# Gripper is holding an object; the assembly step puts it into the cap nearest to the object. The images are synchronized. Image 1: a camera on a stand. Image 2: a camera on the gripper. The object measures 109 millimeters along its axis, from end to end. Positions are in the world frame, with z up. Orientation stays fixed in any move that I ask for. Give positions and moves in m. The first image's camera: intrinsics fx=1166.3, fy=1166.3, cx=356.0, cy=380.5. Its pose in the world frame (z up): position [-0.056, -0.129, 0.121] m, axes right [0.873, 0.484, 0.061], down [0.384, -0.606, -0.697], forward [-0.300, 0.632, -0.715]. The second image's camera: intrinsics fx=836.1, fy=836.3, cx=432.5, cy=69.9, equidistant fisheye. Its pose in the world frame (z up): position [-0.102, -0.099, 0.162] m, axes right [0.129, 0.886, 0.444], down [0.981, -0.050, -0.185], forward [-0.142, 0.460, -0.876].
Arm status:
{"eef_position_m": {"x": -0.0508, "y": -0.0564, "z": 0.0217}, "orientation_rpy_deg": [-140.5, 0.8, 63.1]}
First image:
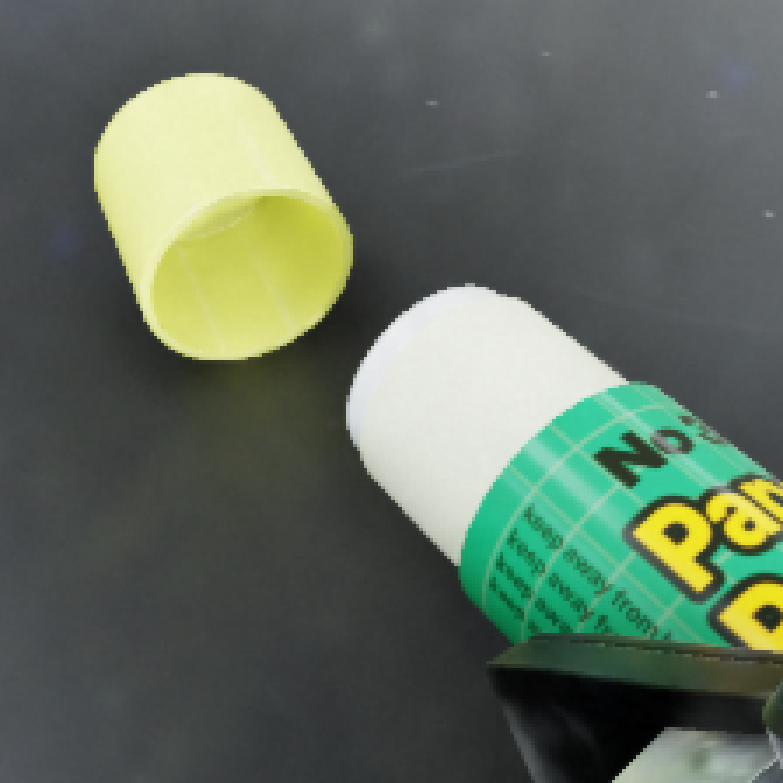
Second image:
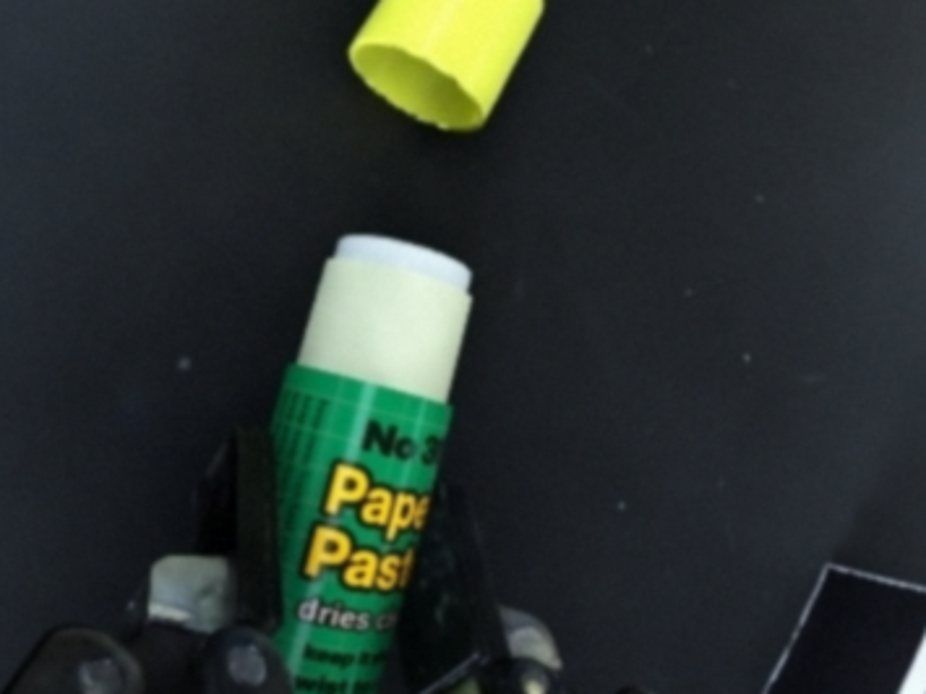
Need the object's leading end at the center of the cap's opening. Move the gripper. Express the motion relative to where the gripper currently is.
{"x": -0.0317, "y": 0.0100, "z": -0.0074}
